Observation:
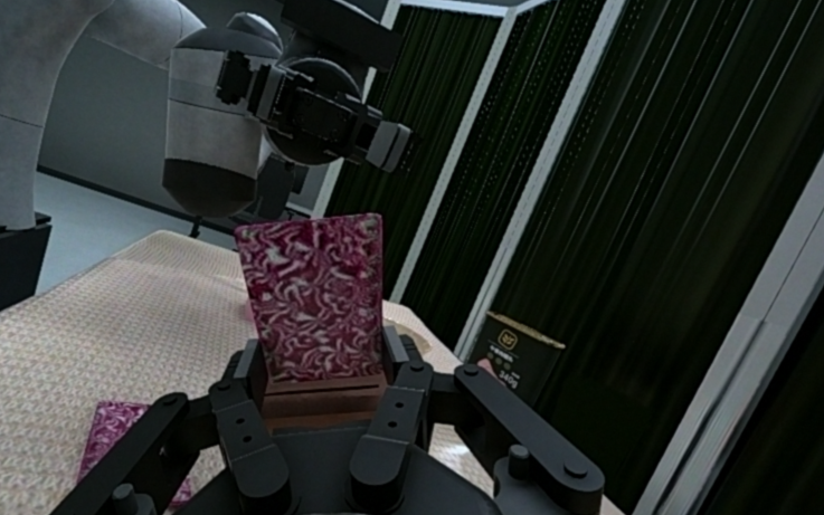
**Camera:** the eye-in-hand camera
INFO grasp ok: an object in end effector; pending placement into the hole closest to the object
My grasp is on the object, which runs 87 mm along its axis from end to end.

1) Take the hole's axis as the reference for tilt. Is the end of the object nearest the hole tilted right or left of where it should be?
right

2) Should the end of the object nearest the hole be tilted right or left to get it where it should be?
left

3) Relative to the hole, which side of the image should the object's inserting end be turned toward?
Left

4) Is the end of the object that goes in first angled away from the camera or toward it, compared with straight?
toward

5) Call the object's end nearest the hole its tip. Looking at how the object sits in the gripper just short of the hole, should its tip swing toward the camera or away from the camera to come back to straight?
Its tip should swing 8° away from the camera.

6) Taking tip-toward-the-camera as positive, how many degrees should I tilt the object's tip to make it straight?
-8 degrees

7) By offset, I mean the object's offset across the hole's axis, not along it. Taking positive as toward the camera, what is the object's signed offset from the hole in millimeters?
-1.9 mm

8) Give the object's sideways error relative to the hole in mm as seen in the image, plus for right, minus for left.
+2.7 mm

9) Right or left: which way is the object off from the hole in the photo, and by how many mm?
Right, 2.7 mm
